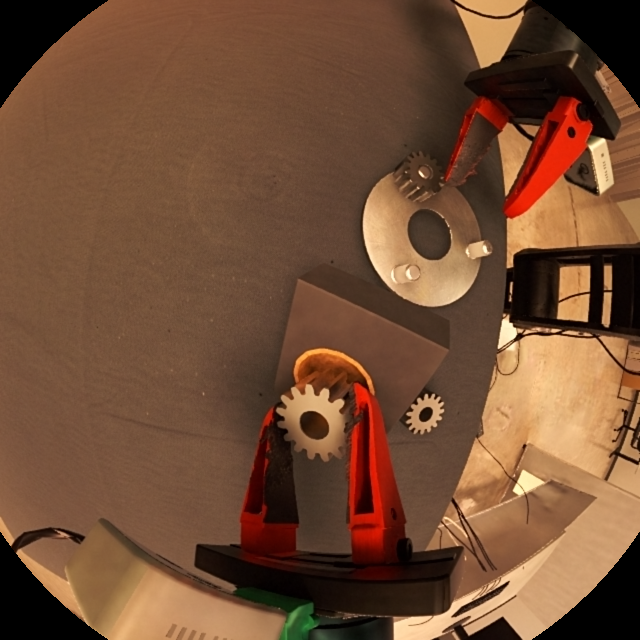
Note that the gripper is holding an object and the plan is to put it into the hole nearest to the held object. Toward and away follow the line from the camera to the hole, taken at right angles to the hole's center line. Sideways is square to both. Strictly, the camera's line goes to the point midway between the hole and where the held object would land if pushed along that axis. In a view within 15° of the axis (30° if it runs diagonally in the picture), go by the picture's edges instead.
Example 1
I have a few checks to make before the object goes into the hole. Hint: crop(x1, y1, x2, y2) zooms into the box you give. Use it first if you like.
crop(250, 280, 410, 440)
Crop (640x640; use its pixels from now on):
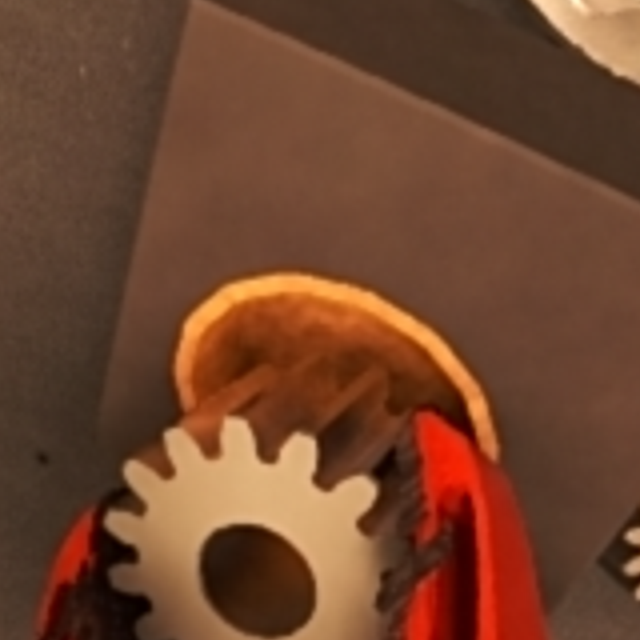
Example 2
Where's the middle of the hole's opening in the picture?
(328, 424)
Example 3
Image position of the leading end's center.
(333, 499)
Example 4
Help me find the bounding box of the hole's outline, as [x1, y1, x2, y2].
[190, 292, 479, 537]
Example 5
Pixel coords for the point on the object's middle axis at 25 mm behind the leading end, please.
(257, 579)
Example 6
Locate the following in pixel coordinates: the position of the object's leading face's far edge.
(263, 597)
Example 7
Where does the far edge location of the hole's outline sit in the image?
(278, 508)
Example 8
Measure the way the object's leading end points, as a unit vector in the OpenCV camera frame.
[0.40, -0.10, 0.91]
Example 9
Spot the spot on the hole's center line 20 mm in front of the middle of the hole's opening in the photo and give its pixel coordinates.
(267, 518)
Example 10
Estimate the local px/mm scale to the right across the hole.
7.1
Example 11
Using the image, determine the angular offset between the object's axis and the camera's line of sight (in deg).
32°
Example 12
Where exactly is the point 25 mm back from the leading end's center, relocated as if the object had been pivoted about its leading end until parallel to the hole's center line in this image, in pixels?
(253, 630)
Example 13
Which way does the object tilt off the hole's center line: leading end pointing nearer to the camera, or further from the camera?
Further
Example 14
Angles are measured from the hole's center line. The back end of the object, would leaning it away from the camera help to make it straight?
Yes
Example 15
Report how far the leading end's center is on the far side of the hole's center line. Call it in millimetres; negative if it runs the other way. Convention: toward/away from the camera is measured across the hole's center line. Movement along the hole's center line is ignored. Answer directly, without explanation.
4
